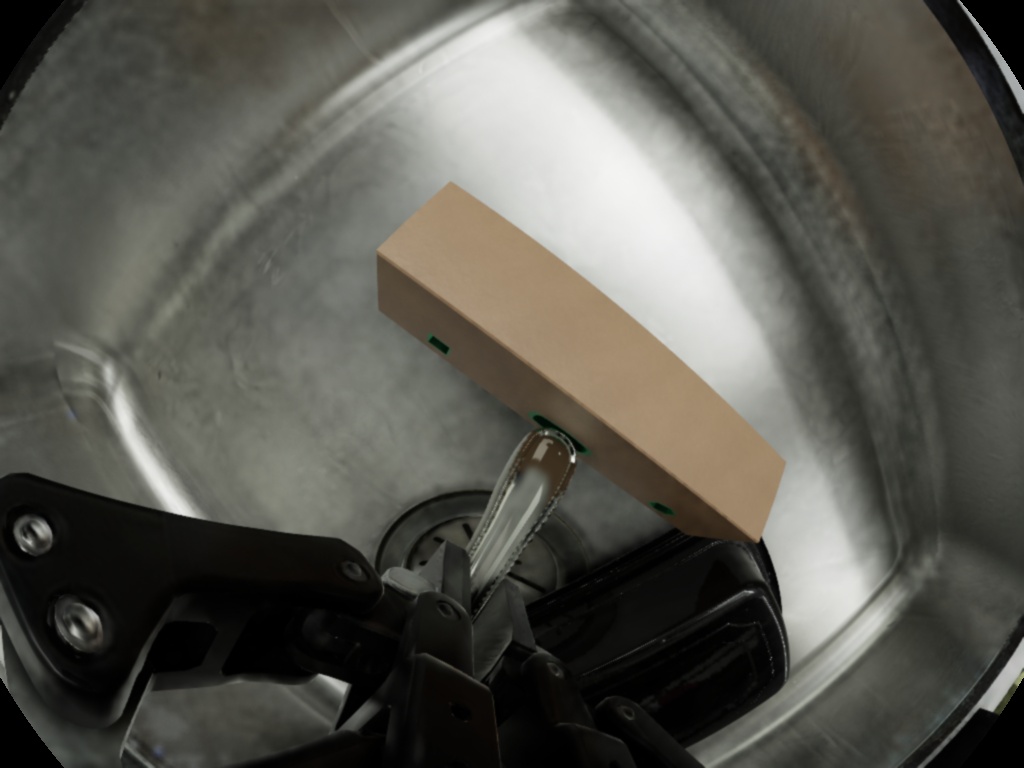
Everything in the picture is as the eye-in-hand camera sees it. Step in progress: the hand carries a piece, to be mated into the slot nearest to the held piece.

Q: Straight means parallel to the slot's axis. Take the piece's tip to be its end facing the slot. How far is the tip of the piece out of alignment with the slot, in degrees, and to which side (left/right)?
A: 2 degrees, left
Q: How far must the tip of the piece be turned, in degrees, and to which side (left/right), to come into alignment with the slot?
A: 2 degrees, right
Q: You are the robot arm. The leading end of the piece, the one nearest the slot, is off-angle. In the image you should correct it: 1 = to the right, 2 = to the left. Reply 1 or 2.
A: 1
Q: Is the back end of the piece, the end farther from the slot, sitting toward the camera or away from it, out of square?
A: Toward the camera
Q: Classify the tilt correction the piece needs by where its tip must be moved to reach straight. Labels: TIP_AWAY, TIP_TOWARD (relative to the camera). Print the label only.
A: TIP_TOWARD
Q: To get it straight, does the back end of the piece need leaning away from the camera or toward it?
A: Away from the camera
